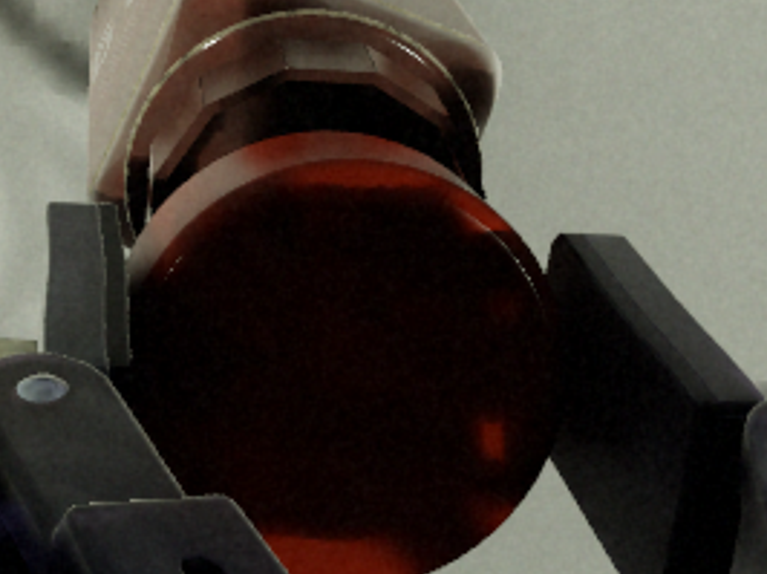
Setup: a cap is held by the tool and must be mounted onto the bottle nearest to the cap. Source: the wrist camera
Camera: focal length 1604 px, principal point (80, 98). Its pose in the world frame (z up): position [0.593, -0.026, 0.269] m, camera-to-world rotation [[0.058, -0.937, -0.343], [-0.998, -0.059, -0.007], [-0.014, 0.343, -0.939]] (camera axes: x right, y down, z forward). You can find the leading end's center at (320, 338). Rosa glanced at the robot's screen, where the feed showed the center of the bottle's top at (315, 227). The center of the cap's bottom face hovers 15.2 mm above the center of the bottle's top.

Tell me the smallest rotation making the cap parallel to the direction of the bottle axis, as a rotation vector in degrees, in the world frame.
[-1, -12, 0]
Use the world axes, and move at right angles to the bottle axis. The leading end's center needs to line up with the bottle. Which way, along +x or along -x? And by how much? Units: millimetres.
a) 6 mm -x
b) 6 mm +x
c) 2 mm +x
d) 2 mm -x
b
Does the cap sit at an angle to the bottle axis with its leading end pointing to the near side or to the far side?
far side
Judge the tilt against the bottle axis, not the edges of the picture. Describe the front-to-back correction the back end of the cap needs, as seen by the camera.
Leaning away from the camera
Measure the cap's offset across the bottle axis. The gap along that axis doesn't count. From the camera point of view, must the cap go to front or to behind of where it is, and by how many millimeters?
To front, 5 mm
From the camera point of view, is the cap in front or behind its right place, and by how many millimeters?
Behind, 5 mm
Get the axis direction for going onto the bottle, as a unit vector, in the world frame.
[0.00, 0.00, -1.00]
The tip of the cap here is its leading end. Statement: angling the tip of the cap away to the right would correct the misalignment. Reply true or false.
true
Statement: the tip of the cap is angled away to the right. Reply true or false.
false
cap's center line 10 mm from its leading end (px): (337, 368)
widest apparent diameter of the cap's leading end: 423 px
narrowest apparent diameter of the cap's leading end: 404 px
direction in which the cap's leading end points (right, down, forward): [-0.02, -0.14, 0.99]
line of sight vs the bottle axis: 26°
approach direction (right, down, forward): [0.01, -0.34, 0.94]
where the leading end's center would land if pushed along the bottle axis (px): (303, 273)
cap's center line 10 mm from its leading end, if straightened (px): (332, 388)
